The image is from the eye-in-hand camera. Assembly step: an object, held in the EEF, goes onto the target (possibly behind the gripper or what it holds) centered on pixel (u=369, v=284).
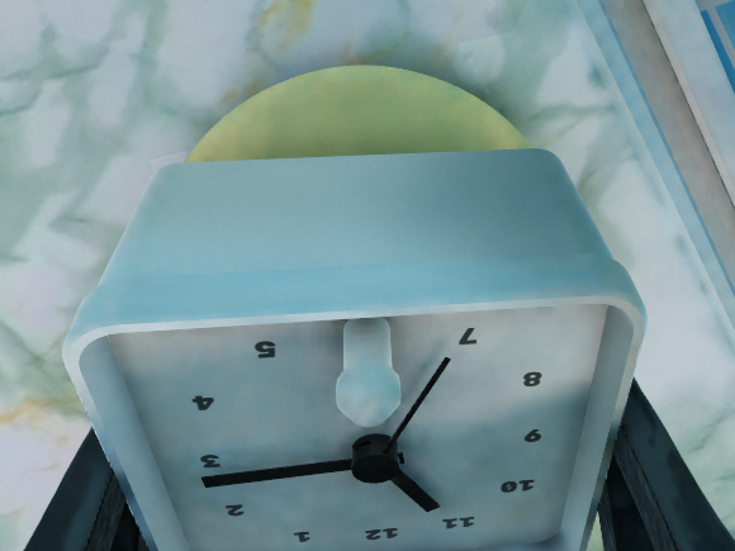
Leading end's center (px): [370, 306]
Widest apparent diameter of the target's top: 420 px
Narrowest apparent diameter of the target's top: 398 px
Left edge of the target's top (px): [152, 300]
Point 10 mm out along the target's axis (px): [370, 297]
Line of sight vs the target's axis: 16 degrees
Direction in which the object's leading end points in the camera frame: [-0.11, -0.61, 0.79]
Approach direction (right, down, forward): [-0.12, -0.21, 0.97]
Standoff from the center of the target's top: 19 mm
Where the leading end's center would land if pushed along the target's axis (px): [368, 281]
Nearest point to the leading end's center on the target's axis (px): [371, 309]
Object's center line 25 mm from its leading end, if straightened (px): [372, 349]
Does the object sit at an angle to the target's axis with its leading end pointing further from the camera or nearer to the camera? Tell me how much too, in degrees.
Nearer, 25 degrees
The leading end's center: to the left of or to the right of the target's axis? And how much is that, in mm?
0 mm
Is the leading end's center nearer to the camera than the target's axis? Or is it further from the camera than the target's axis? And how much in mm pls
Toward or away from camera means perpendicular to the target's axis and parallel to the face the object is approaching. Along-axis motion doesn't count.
Nearer, 1 mm
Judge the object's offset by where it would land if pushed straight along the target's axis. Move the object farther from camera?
Yes
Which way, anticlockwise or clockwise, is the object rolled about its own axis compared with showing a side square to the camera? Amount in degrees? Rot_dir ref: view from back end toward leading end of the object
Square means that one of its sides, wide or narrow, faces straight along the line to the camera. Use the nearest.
Anticlockwise, 1 degree
